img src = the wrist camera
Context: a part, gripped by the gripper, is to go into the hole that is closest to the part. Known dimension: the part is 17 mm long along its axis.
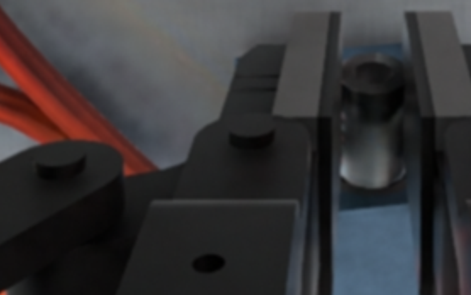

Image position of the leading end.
(372, 171)
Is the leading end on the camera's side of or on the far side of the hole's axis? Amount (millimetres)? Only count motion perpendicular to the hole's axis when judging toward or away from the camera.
5.5 mm to the camera's side
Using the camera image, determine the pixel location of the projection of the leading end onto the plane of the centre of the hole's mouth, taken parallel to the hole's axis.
(372, 181)
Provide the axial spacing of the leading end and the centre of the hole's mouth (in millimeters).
1.6
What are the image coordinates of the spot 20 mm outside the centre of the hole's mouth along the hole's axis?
(371, 43)
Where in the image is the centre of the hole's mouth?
(371, 157)
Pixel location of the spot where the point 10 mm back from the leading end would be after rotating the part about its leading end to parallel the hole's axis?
(372, 114)
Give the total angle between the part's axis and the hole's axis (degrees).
1
